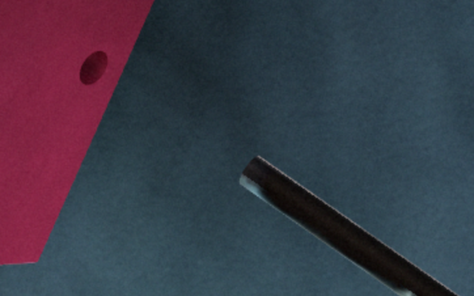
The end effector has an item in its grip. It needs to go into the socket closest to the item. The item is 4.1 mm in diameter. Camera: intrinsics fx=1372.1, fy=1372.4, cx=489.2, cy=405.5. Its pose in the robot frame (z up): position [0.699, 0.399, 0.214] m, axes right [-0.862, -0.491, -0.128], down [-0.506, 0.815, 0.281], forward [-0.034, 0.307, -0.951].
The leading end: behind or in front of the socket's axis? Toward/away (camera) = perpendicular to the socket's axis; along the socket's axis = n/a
in front

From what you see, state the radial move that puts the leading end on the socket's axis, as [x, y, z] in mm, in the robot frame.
[-0.8, 1.6, -2.9]

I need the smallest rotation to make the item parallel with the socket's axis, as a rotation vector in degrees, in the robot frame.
[1, 11, 3]

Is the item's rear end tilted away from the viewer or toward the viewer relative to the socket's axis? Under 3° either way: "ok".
away

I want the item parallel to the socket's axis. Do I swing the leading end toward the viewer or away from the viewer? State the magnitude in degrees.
away, 11°

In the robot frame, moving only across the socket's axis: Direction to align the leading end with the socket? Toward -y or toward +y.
+y

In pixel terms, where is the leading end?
(249, 169)

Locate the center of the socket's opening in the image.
(93, 68)

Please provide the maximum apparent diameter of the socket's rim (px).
38 px

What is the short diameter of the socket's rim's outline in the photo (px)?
23 px

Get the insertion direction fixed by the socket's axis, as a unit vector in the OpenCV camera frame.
[-0.79, -0.57, 0.24]

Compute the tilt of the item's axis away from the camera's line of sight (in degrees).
74°

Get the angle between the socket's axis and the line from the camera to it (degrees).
56°

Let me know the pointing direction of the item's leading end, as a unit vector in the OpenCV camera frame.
[-0.82, -0.57, 0.04]

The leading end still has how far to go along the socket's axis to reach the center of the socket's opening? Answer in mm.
27.6 mm

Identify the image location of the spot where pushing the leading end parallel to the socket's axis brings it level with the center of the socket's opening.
(83, 53)

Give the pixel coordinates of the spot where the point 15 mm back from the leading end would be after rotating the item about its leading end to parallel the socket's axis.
(345, 237)
